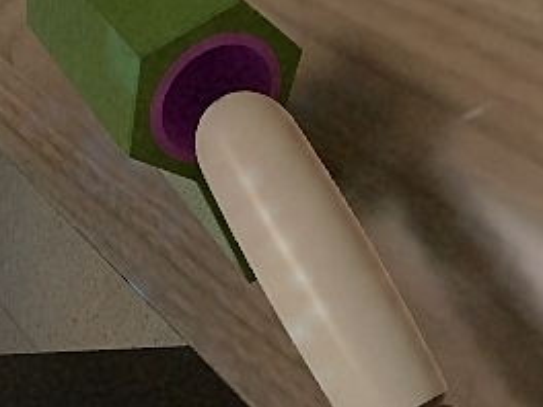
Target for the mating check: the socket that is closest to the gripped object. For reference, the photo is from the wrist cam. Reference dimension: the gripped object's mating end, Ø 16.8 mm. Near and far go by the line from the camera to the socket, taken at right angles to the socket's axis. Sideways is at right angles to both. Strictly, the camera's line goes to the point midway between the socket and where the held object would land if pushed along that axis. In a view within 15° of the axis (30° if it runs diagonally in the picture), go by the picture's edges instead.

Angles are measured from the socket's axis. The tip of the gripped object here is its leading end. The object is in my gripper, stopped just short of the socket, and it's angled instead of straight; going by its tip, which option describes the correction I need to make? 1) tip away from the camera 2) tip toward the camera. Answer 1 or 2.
1
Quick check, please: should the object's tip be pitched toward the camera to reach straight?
No
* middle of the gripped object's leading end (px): (225, 106)
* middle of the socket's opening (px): (219, 102)
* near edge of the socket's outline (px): (184, 66)
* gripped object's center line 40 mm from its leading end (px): (348, 321)
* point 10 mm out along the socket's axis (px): (252, 137)
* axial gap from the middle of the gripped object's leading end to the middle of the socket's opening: 1.9 mm
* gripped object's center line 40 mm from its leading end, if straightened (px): (386, 275)
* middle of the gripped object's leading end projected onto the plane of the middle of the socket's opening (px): (219, 100)
